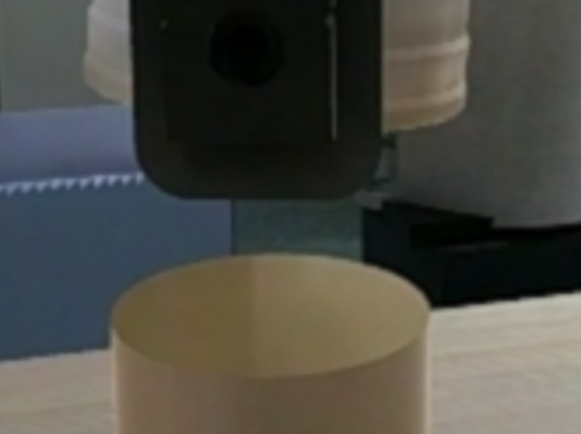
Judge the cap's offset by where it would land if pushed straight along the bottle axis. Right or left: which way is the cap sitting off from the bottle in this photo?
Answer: right
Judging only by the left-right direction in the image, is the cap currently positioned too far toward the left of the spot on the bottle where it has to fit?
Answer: No
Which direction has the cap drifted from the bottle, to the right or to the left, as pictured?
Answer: It has drifted to the right.
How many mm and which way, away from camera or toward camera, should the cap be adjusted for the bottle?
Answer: 1.6 mm toward the camera.
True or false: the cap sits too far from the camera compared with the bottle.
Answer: True
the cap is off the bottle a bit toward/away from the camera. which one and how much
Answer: away, 1.6 mm
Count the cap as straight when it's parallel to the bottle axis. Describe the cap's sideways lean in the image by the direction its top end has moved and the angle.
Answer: Right, 5°
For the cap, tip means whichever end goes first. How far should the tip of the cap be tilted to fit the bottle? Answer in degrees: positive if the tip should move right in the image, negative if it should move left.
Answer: +5°
